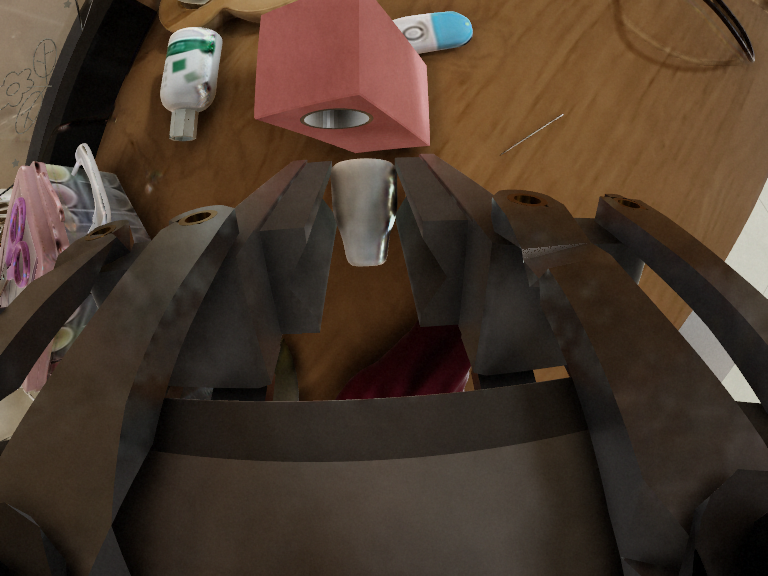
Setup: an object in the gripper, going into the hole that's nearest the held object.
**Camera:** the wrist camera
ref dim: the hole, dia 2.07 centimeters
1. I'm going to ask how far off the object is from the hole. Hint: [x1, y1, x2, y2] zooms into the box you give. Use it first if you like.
[240, 40, 480, 280]
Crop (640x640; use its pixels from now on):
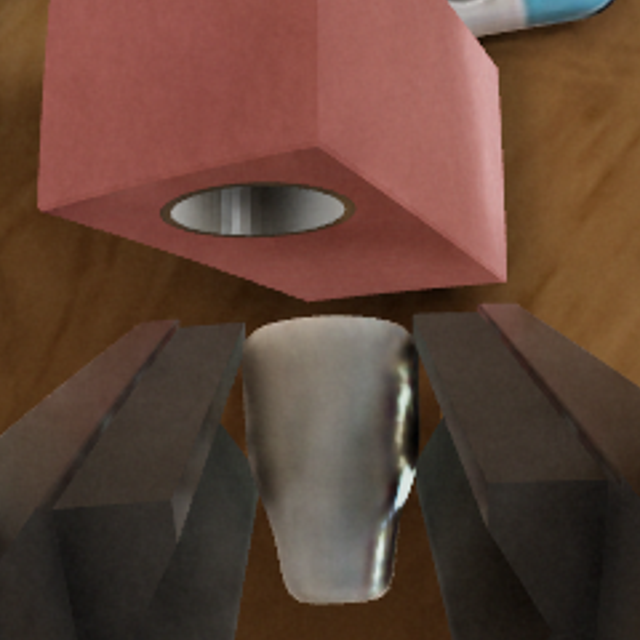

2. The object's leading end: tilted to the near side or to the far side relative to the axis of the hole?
Far side

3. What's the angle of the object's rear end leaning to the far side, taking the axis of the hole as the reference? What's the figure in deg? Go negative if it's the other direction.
-3.7

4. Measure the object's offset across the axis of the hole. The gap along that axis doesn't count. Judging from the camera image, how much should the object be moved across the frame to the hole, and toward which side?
8.0 mm toward the left

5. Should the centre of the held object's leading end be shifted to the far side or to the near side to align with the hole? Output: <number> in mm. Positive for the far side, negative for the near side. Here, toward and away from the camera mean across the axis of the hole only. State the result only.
6.3

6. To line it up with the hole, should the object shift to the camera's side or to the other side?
the other side

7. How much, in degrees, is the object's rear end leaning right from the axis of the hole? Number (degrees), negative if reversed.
-0.3

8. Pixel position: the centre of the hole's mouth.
(257, 212)

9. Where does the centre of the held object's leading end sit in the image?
(329, 333)

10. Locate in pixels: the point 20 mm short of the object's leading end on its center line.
(332, 509)

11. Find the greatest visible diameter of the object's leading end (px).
173

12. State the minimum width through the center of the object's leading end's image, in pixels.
40

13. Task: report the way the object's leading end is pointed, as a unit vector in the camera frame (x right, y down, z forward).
[-0.02, -0.99, -0.10]

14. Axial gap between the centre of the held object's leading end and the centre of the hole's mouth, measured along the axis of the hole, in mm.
16.5 mm

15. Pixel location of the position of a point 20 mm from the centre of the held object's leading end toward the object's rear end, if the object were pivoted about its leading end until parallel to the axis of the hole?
(333, 510)

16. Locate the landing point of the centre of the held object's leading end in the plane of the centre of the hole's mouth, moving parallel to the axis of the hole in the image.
(326, 195)
